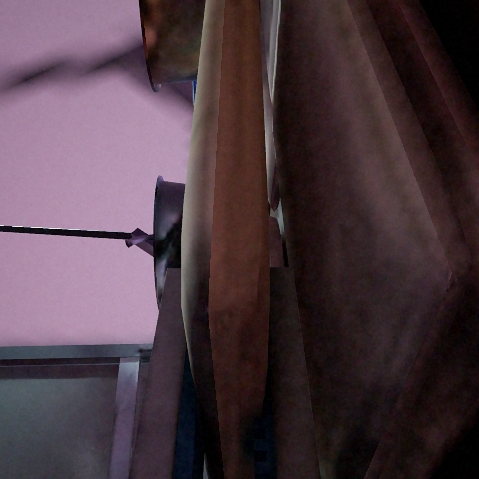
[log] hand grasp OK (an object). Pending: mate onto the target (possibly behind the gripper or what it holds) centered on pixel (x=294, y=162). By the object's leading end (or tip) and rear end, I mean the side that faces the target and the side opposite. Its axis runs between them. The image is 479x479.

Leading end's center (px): x=260, y=164
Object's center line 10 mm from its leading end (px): x=227, y=165
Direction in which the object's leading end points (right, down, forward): [1.00, -0.01, -0.01]
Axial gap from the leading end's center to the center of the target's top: 10 mm
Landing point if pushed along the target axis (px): x=292, y=164
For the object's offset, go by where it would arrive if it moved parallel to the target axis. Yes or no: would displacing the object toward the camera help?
Yes
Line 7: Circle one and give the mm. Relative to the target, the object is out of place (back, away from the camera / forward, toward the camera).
Back, away from the camera, 4 mm
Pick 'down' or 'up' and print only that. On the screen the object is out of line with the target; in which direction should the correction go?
up
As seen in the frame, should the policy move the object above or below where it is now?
Above
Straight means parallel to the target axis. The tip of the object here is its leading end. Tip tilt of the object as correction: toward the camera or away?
As correction, the tip should be tilted 3.4° away from the camera.
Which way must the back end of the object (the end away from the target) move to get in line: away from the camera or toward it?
Toward it
